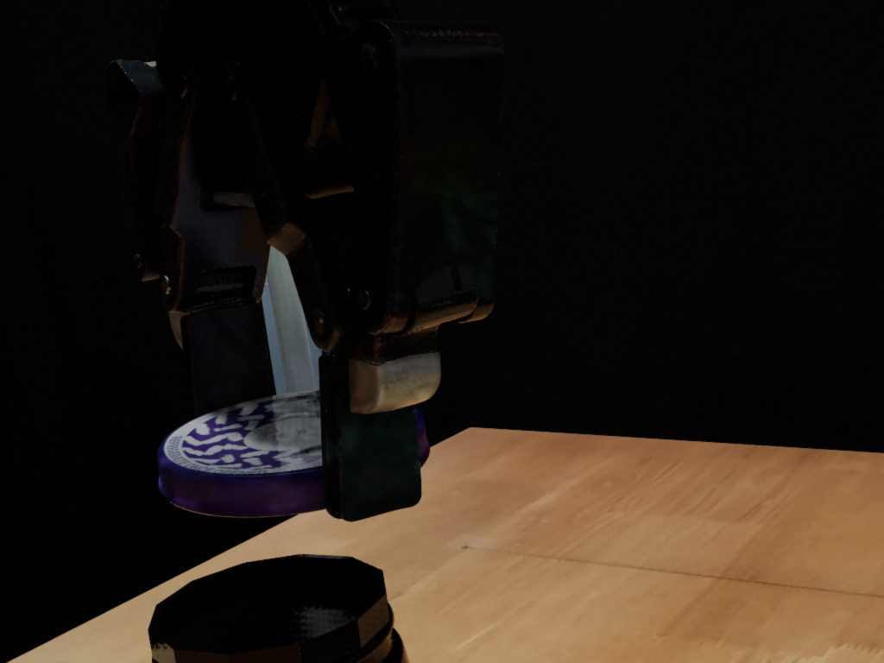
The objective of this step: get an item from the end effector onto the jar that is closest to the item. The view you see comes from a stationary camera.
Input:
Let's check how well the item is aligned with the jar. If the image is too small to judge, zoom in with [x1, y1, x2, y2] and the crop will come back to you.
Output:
[60, 113, 610, 663]
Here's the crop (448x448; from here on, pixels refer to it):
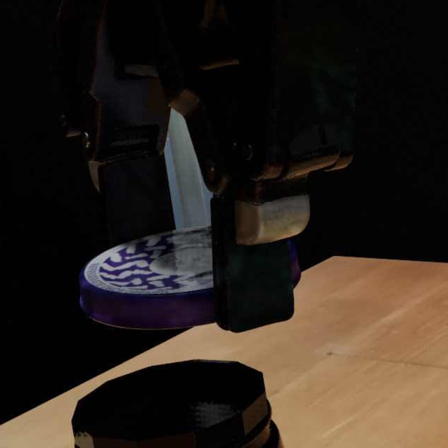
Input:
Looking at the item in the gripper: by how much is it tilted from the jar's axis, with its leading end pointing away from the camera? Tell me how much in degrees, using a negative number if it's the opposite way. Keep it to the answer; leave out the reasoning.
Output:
4
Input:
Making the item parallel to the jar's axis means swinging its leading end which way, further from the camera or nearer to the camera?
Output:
nearer
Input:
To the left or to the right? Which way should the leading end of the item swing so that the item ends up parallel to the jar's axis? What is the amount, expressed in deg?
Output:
1° right
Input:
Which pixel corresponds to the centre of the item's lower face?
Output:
[192, 286]
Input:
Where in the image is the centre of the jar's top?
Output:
[170, 395]
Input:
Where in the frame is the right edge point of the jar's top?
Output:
[266, 378]
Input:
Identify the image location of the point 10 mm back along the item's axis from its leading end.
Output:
[188, 255]
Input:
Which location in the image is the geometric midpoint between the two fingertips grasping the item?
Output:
[191, 313]
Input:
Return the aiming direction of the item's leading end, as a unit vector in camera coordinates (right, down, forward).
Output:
[0.09, 0.97, 0.23]
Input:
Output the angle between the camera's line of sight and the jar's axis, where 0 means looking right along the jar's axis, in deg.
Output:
68
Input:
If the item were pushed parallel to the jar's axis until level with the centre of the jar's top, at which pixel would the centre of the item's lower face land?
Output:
[207, 389]
